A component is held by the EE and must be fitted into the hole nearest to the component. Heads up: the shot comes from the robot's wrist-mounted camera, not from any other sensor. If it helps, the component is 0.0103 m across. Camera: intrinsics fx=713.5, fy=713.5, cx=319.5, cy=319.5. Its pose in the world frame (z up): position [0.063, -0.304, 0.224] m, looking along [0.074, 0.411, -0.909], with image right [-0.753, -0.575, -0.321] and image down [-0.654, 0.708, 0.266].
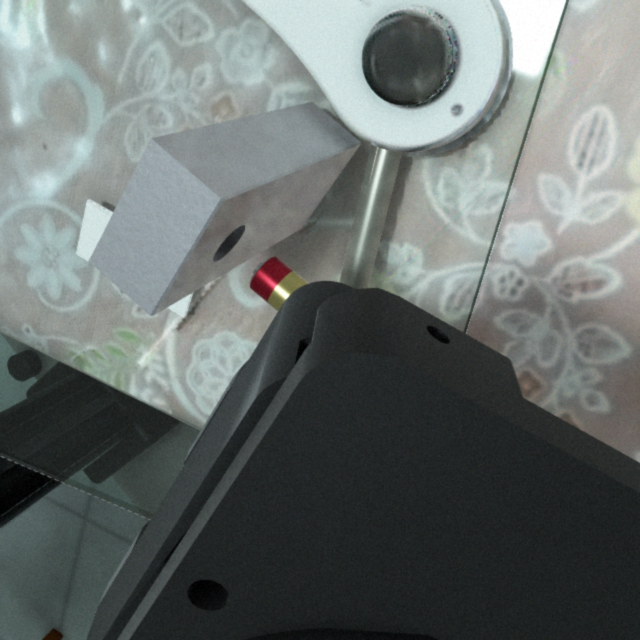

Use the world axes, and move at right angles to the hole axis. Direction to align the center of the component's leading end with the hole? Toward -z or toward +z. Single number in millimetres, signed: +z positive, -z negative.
5
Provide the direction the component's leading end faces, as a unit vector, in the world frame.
[1.00, 0.05, -0.05]
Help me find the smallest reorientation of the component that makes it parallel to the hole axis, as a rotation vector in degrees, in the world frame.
[0, -3, -3]
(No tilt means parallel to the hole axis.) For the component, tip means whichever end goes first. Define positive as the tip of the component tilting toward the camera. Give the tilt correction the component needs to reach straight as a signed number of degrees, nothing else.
4
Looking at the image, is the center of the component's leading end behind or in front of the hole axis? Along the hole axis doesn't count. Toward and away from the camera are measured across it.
behind
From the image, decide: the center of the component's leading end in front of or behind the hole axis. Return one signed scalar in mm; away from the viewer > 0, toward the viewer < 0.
5
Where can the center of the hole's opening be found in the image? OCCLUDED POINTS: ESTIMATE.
(229, 243)
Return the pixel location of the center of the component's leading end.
(257, 267)
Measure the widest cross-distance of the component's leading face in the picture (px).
37 px
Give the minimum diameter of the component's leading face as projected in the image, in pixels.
9 px
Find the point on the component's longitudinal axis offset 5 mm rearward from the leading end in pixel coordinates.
(272, 280)
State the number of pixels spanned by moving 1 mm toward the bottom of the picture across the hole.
4.1
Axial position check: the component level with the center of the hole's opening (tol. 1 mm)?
no
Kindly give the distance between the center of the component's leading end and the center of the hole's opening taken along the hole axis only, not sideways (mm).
8 mm
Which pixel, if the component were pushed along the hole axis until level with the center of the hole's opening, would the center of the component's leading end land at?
(233, 246)
